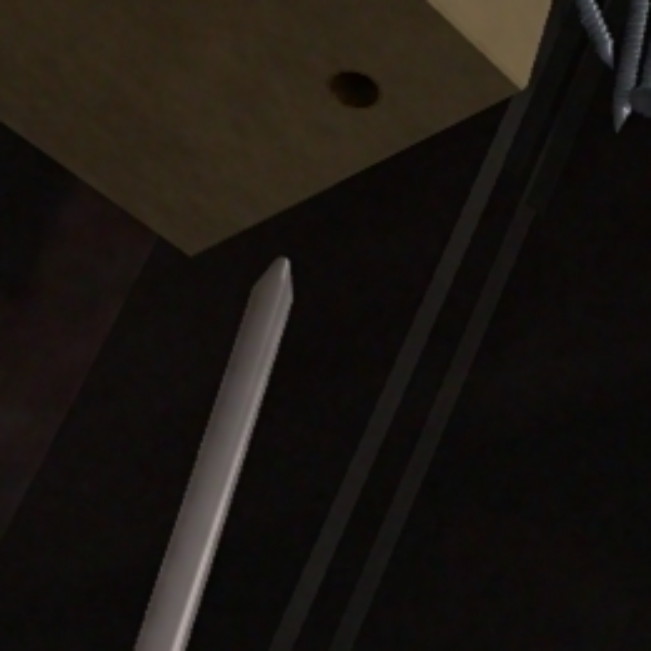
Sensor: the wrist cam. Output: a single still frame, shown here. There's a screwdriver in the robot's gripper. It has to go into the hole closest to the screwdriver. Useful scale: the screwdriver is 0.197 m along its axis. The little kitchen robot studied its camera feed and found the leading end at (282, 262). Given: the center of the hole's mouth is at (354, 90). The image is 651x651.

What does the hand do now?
Swing the screwdriver's back end 13° away from the viewer, pivoting on its leading end. Shift the screwdriver 1.6 mm to the right and 4.1 mm toward the viewer. Then slide it straight in.
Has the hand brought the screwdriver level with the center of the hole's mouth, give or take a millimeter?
no
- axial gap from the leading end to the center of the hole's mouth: 23.4 mm
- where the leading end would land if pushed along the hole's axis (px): (335, 107)
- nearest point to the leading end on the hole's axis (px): (301, 248)
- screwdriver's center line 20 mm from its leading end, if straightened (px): (235, 403)
